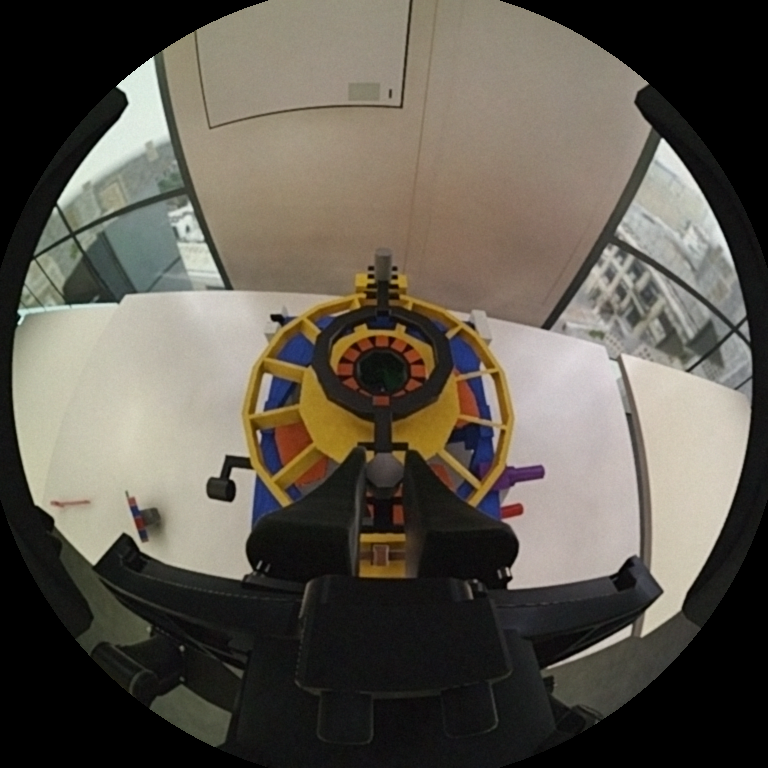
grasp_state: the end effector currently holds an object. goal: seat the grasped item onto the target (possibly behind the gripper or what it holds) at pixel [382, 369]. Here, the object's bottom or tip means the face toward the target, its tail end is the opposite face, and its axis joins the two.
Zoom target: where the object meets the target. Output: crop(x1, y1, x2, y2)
crop(180, 150, 650, 620)
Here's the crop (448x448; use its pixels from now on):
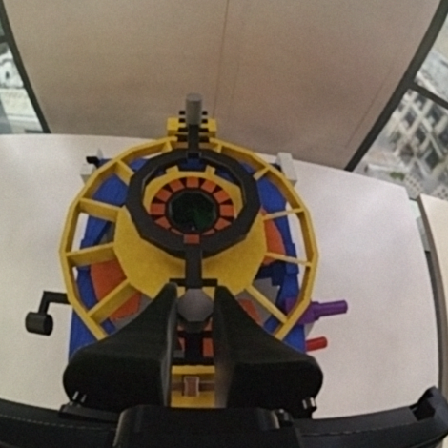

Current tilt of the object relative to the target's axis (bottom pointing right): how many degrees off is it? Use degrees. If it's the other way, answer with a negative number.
+1.5

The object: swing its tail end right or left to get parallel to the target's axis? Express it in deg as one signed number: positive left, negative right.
-1.5

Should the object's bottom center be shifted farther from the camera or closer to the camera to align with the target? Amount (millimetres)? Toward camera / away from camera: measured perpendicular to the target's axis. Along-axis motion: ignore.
Farther, 0.7 mm

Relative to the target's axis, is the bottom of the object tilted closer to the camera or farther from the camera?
Closer
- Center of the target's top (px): [192, 209]
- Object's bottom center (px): [193, 198]
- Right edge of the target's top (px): [235, 213]
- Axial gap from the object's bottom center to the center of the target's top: 15.0 mm
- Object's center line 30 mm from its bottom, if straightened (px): [195, 168]
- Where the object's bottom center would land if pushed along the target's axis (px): [192, 210]
